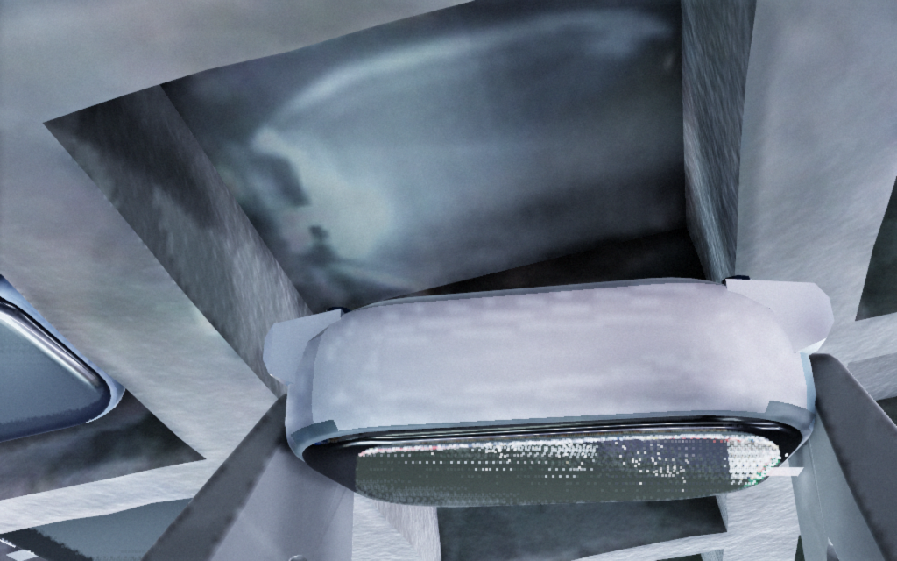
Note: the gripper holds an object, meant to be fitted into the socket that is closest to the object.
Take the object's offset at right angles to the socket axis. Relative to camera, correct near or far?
Near

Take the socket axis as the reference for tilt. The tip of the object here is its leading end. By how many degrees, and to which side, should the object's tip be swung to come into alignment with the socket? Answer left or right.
7 degrees, left

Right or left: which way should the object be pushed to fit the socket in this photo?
It should be pushed to the left.

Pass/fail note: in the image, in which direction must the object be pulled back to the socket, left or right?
Left

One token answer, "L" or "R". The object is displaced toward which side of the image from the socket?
R

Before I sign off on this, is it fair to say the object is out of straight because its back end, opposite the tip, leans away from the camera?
Yes
